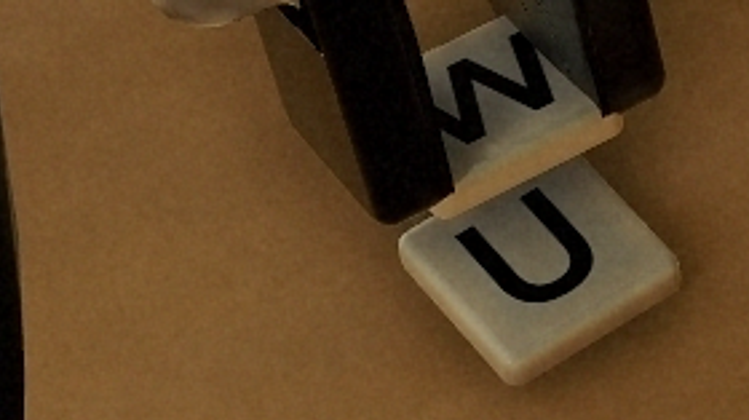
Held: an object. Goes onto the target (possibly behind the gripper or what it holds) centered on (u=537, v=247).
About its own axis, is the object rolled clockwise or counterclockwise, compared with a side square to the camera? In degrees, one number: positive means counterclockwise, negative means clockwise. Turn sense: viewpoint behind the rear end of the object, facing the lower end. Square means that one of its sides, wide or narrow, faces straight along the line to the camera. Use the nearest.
16.1

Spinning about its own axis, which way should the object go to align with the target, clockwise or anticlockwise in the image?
It should go anticlockwise.

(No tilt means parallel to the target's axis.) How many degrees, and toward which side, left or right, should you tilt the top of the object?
5.8 degrees, right

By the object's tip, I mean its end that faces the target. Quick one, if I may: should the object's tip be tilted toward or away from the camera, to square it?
Away

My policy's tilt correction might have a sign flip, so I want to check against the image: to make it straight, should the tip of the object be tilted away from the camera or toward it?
The tip should be tilted away from the camera.

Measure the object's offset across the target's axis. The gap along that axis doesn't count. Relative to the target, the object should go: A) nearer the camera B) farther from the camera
A

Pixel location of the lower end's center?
(490, 129)

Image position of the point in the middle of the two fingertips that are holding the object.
(481, 109)

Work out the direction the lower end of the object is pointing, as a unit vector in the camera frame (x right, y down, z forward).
[0.24, 0.72, 0.65]

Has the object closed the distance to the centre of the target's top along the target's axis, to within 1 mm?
No

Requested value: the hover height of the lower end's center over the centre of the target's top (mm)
7 mm

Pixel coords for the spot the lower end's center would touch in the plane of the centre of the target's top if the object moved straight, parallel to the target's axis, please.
(498, 180)

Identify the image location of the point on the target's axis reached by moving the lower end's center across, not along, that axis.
(529, 197)

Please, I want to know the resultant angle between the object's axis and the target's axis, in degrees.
14.4°
